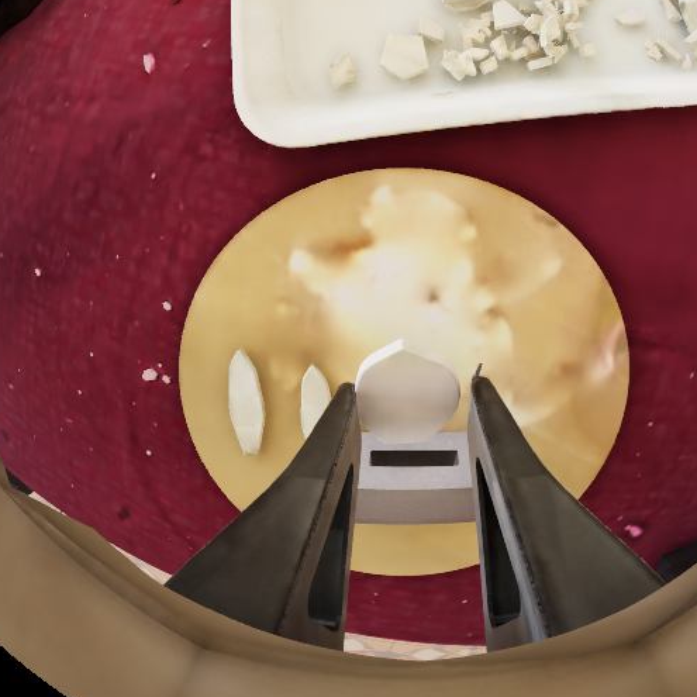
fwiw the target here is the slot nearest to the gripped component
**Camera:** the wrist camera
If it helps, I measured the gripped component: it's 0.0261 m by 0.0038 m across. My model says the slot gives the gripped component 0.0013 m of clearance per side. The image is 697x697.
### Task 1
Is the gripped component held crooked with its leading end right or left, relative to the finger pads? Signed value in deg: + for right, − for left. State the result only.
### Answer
-3
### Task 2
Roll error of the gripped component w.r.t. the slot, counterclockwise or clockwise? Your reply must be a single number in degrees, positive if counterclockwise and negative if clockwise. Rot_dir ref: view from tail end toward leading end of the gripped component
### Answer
1
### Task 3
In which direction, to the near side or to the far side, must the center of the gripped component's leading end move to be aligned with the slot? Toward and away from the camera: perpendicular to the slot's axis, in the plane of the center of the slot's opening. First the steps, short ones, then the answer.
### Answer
Leading end at [403, 439], slot at [414, 458]
Gap along the axis ≈ 20.8 mm
Pushed straight in, it lands at [401, 471]
Its miss has a component of 13.5 px to the near side
Scale that way ≈ 2.59 px/mm
Offset = 13.5 / 2.59 = 5.2 mm
So: far side
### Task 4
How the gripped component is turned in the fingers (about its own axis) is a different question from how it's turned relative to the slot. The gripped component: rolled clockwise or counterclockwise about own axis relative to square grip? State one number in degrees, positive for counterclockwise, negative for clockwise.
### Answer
3
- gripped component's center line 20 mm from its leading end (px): [405, 400]
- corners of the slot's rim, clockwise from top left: [370, 449], [457, 449], [459, 465], [369, 466]
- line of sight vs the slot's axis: 28 deg
